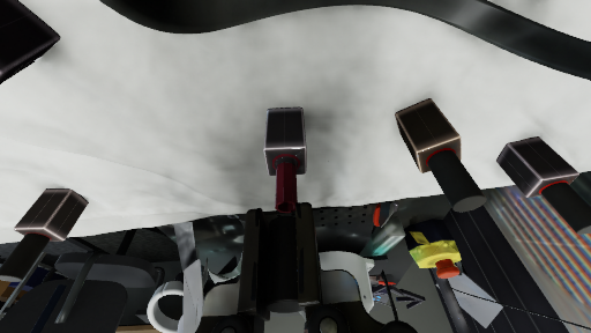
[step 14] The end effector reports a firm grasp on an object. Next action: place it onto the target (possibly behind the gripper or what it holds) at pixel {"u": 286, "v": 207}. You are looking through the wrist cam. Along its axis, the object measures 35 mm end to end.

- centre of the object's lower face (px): (285, 225)
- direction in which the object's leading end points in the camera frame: [-0.04, -0.70, 0.71]
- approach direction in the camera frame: [-0.04, -0.75, 0.66]
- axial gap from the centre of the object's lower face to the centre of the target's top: 15.3 mm
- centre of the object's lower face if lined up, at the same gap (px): (286, 233)
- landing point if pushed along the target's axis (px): (285, 198)
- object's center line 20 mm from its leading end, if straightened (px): (286, 268)

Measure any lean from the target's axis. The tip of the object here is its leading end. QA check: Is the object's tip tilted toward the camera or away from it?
The tip is tilted 3.6° away from the camera.

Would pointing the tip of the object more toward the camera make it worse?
No

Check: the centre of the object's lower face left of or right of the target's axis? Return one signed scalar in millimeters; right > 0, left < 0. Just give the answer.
-0.3

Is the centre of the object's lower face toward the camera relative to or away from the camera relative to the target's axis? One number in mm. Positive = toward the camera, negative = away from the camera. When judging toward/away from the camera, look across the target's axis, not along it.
8.4

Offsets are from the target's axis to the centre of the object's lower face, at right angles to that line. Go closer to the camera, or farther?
Farther.
